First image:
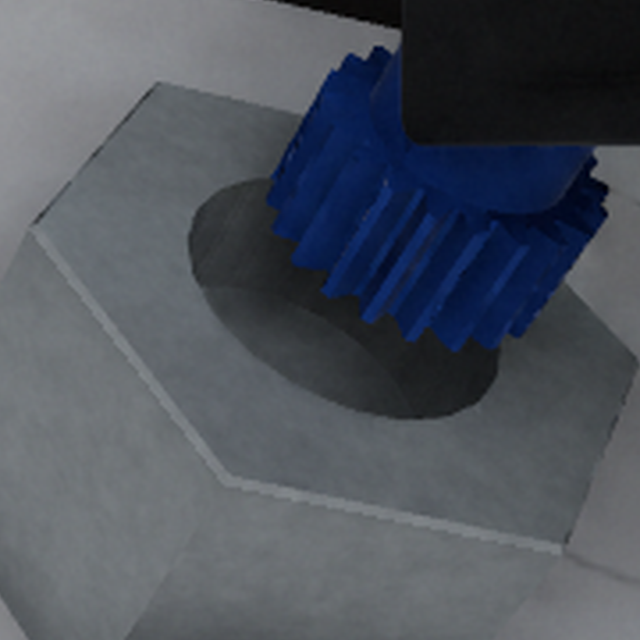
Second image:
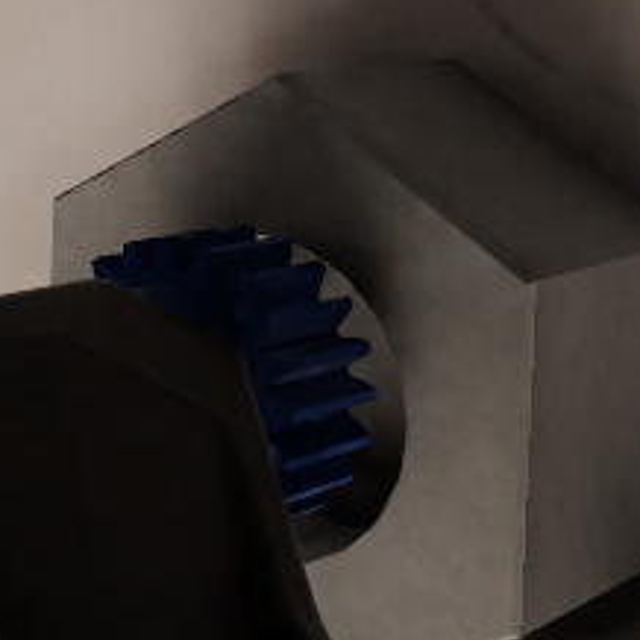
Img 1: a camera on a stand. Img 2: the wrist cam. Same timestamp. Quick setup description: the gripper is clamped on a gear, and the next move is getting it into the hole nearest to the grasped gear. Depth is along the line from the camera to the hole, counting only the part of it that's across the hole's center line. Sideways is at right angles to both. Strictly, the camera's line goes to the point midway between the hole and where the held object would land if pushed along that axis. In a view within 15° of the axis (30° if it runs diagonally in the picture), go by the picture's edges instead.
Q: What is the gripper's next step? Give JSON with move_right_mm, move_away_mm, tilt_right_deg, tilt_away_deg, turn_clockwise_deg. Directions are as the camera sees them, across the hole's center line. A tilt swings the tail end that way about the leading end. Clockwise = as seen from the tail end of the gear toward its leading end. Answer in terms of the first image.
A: {"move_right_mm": -1.7, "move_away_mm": -3.1, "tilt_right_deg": 1, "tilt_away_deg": -1, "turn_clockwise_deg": 0}
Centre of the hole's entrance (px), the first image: (344, 292)
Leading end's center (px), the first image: (401, 245)
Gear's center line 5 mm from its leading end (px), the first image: (431, 197)
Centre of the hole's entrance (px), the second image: (260, 398)
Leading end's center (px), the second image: (249, 371)
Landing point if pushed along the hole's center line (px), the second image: (281, 363)
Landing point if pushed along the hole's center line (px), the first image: (376, 284)
